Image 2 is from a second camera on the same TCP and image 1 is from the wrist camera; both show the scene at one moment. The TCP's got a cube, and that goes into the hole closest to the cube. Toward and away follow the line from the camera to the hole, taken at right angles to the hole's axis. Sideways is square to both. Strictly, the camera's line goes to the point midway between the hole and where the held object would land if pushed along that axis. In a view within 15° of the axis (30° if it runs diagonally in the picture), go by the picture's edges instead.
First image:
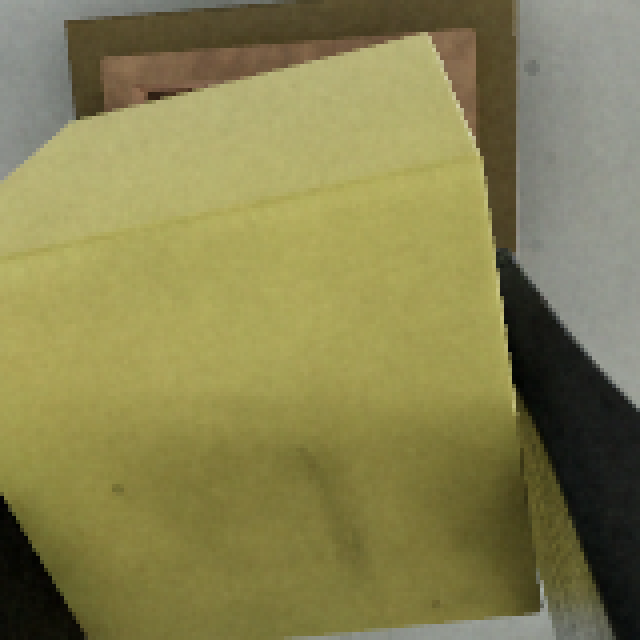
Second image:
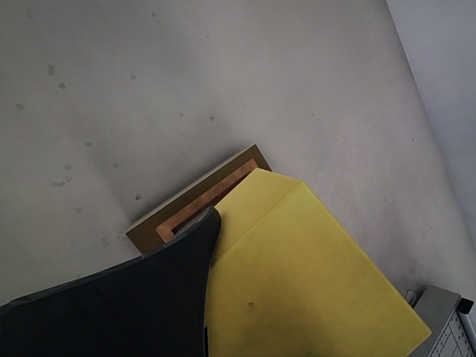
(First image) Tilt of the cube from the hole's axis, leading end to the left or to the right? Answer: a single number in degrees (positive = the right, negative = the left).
0
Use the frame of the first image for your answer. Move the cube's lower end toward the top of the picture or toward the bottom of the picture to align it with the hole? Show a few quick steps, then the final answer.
Leading end at [286, 245], hole at [294, 231]
Gap along the axis ≈ 17.8 mm
Pushed straight in, it lands at [293, 236]
Its miss has a component of 5.7 px toward the bottom of the picture
Scale that way ≈ 5.0 px/mm
Offset = 5.7 / 5.0 = 1.1 mm
Final answer: Up
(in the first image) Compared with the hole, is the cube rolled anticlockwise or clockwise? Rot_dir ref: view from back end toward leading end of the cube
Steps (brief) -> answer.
Across its leading end, its midline runs from [130, 277] to [456, 210]
Matched to the hole, that would run from [123, 253] to [458, 236]
So it's rolled about 9° anticlockwise
Final answer: Anticlockwise
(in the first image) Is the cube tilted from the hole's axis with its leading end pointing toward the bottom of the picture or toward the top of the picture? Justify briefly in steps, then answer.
Leading end at [286, 245]
50 mm back along its center line: [253, 421]
If it were straight, that would be at [249, 287]
The difference has a component of 140.0 px toward the bottom of the picture
At about 8.34 px/mm, that's 140.0 / 8.34 = 16.8 mm
Its back end leans asin(16.8 / 50) = 20° that way, so its leading end points toward the top of the picture
Final answer: Up
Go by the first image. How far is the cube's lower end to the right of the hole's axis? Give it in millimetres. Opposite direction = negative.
-0.1
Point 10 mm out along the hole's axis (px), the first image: [290, 235]
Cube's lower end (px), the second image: [252, 245]
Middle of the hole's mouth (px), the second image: [241, 237]
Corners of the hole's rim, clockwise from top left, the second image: [170, 230], [251, 170], [296, 242], [230, 310]
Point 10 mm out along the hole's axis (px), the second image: [248, 240]
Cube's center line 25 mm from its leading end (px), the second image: [262, 270]
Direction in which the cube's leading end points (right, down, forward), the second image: [-0.10, -0.11, 0.99]
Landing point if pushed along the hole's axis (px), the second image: [239, 238]
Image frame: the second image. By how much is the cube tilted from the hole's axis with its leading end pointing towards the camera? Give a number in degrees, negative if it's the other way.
-10
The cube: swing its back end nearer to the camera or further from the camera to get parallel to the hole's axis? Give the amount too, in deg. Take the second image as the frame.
10° further
